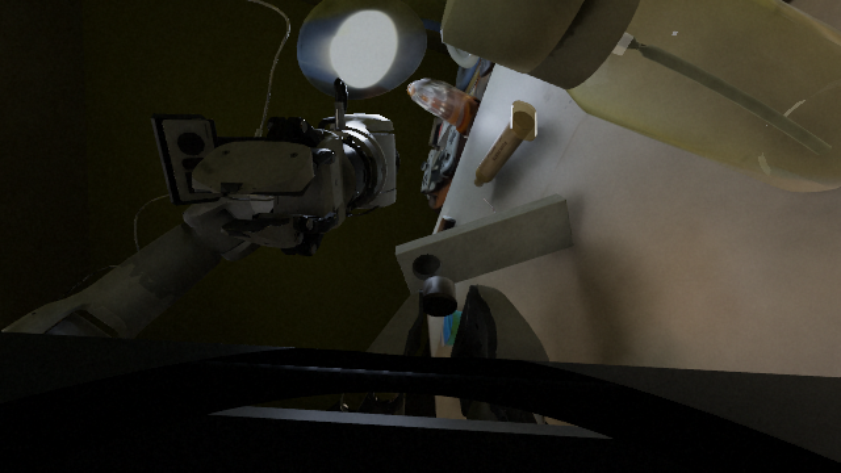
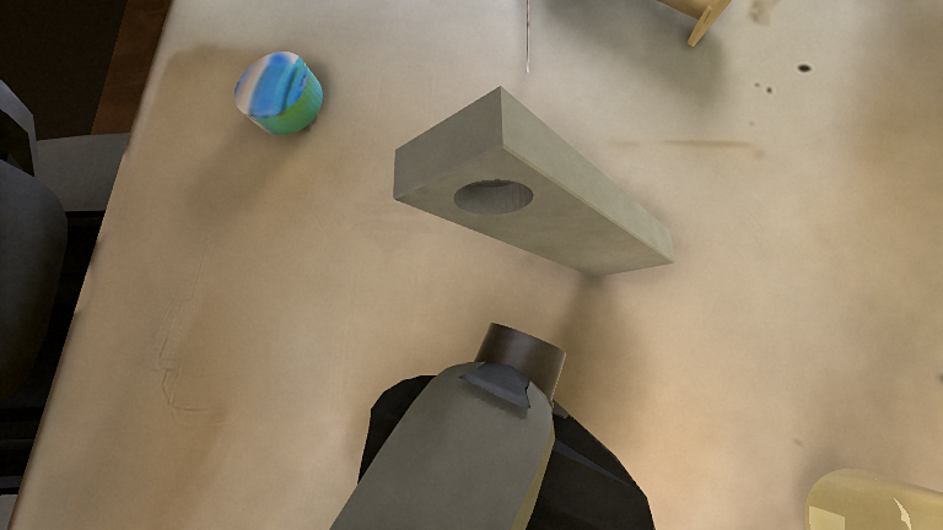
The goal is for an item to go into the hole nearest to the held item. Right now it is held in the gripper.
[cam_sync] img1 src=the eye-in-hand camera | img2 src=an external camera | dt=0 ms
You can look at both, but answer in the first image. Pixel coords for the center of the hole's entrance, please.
(427, 267)

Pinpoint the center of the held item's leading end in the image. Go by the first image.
(438, 286)

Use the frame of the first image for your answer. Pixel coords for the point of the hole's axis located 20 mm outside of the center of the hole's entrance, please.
(430, 287)

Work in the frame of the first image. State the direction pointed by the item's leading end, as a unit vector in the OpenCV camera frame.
[0.07, -0.70, 0.71]

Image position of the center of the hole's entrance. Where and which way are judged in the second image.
(493, 198)

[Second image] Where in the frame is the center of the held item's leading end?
(527, 338)

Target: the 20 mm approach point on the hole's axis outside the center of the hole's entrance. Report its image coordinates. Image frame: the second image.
(496, 297)

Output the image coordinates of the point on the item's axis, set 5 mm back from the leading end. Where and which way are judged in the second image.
(517, 364)

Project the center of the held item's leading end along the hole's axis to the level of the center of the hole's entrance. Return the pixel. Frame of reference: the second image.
(520, 201)

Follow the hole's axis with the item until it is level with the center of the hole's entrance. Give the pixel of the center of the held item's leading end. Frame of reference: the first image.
(433, 259)

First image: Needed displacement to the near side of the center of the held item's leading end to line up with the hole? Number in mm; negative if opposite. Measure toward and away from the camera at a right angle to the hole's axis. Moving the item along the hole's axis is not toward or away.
-4.0

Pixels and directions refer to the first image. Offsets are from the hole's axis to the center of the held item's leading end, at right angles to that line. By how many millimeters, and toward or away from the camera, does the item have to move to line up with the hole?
4.0 mm away from the camera.

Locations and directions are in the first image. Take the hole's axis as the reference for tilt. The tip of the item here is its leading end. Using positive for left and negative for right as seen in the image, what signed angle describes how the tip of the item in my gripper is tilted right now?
-10°

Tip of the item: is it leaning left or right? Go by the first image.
Right.

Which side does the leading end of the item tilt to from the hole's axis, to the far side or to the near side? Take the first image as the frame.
near side

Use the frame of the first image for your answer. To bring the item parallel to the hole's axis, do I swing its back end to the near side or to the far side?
near side

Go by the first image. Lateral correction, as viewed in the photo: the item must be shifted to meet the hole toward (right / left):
Left

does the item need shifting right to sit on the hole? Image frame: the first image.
no

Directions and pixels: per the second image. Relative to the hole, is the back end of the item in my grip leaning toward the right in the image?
No

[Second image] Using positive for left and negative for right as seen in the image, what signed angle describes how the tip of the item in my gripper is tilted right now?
-23°
